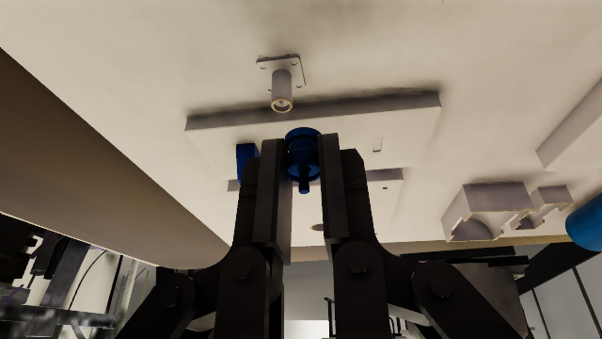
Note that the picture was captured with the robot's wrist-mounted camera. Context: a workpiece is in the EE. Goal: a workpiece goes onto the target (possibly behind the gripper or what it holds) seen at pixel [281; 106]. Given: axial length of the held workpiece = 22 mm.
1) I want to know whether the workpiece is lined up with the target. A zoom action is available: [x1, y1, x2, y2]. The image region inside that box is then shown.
[210, 70, 370, 230]
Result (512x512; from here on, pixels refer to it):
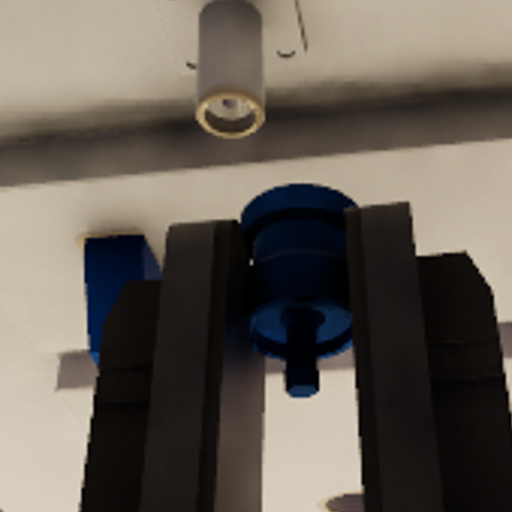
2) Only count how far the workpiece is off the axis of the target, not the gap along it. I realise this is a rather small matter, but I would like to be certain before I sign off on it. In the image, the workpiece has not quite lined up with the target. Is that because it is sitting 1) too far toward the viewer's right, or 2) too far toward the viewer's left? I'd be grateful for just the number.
1
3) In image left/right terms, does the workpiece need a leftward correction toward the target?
Yes
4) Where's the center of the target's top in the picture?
(229, 117)
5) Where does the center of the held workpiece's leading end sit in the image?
(301, 218)
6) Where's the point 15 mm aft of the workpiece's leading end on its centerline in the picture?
(303, 333)
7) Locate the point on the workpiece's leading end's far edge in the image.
(299, 252)
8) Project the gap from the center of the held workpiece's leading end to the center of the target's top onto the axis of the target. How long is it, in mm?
13.5 mm
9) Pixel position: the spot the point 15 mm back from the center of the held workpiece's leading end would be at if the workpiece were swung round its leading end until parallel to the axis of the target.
(303, 333)
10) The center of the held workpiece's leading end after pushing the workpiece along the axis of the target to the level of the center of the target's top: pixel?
(301, 125)
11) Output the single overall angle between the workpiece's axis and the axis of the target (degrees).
1
